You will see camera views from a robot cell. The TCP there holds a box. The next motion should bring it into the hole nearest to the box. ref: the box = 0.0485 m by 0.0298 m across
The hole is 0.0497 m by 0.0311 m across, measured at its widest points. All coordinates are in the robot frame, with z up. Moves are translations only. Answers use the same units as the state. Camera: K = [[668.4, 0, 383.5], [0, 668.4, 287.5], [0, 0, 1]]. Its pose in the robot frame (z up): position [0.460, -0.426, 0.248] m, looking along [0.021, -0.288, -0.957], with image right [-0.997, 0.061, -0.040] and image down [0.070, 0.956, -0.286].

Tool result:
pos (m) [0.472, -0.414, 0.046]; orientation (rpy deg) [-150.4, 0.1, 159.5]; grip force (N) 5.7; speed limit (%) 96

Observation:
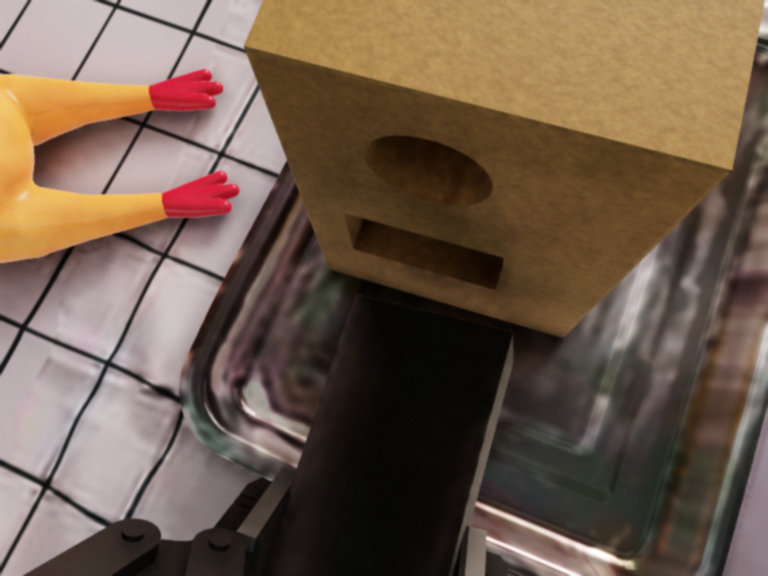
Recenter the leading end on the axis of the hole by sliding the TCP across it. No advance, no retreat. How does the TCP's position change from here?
[0.010, -0.004, 0.006]
